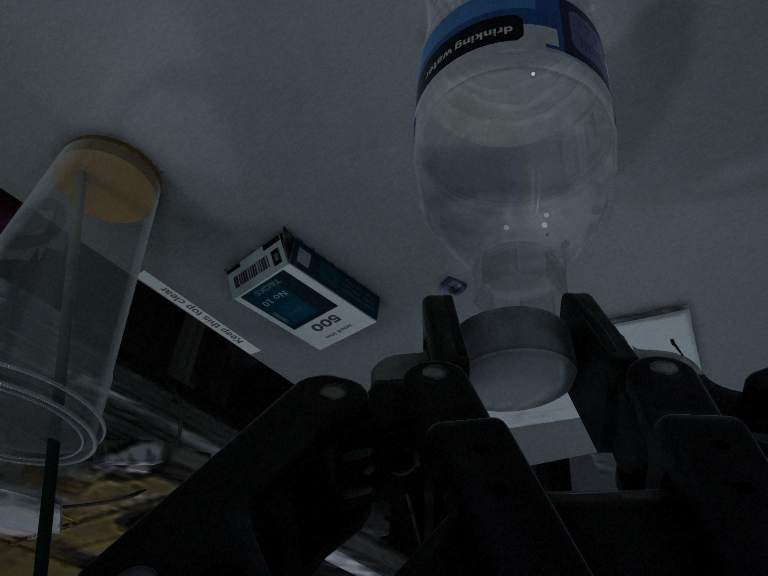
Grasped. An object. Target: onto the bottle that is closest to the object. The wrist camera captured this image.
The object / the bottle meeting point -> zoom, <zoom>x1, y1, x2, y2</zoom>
<zoom>390, 170, 610, 390</zoom>
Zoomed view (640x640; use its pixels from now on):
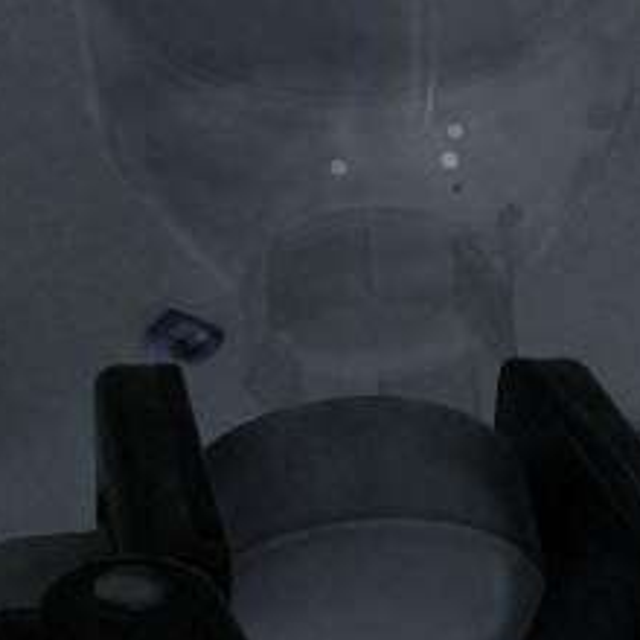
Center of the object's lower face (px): [342, 495]

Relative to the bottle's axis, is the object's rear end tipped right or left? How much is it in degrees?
Right, 6°

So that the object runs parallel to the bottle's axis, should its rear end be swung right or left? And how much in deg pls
Left, 6°
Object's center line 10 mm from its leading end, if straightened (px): [345, 599]
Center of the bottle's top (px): [377, 374]
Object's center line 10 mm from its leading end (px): [358, 599]
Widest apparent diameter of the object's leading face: 361 px
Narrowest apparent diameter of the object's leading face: 195 px

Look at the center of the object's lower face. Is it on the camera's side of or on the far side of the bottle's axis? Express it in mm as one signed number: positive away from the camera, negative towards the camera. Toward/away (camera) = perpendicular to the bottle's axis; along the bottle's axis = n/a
-4.2
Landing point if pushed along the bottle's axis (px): [337, 346]
